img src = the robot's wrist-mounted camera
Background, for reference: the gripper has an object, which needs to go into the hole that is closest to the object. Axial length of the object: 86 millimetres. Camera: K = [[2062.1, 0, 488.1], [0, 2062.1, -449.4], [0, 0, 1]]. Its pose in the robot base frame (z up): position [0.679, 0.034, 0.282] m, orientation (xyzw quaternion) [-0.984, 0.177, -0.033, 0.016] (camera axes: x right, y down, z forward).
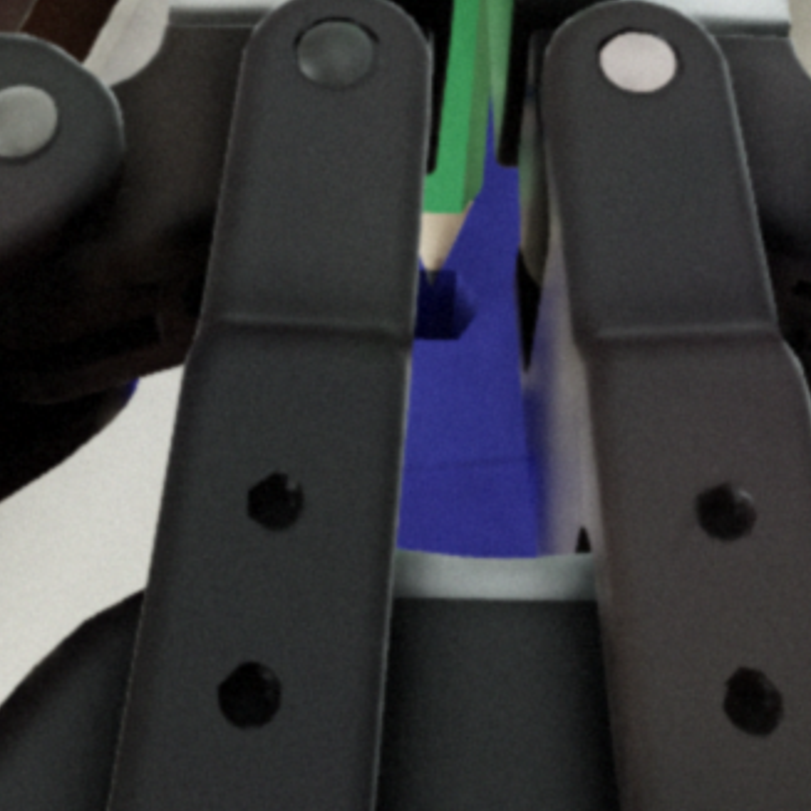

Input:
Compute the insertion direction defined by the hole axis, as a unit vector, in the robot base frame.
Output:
[-0.32, -0.77, -0.56]
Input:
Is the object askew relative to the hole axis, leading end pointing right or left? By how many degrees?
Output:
0 degrees
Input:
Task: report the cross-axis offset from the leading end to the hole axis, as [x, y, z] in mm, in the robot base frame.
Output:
[0.3, -0.2, 0.1]
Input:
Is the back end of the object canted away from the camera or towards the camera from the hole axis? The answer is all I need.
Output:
away
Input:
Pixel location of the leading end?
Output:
[431, 284]
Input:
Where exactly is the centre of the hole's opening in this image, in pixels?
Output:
[433, 304]
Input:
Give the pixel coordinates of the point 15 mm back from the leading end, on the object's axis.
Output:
[441, 154]
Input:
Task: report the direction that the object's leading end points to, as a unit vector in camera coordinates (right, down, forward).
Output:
[-0.07, 0.92, 0.38]
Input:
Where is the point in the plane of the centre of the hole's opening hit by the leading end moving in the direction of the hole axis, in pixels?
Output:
[430, 302]
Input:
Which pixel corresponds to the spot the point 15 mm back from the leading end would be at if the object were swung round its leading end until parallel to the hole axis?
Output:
[439, 172]
